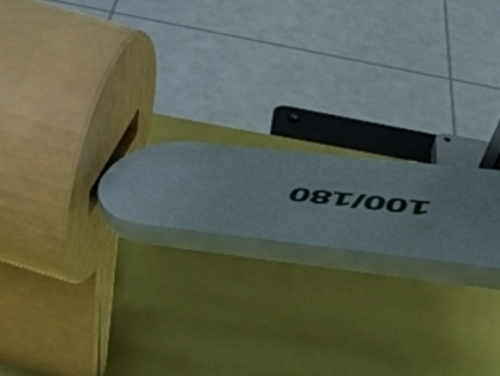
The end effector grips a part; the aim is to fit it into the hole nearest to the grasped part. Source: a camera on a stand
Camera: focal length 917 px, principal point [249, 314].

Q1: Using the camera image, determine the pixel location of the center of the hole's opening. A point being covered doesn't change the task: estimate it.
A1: [114, 161]
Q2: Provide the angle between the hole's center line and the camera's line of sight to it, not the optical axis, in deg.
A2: 76.3°
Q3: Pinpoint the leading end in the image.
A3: [105, 183]
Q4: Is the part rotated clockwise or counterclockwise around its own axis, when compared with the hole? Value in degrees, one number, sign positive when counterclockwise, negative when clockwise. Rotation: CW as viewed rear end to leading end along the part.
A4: -1.0
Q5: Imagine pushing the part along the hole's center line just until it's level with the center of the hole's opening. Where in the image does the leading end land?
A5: [89, 178]
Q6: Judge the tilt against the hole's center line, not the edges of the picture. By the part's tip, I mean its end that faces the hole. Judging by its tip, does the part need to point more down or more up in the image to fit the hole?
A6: up
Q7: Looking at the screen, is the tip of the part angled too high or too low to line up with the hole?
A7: Too low
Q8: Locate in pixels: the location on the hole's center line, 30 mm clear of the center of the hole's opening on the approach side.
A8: [302, 217]
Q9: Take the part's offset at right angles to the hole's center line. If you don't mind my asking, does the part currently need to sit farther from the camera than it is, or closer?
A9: farther
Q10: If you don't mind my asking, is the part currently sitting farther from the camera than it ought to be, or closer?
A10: closer
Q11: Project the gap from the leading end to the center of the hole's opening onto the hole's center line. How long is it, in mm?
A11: 2.4 mm
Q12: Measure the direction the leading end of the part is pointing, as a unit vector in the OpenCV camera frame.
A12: [-0.94, -0.14, 0.30]
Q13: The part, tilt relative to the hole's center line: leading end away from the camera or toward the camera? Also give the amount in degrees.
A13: away, 13.5°
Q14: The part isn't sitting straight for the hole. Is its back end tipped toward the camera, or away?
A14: Toward
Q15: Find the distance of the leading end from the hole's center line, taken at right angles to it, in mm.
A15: 11.7 mm
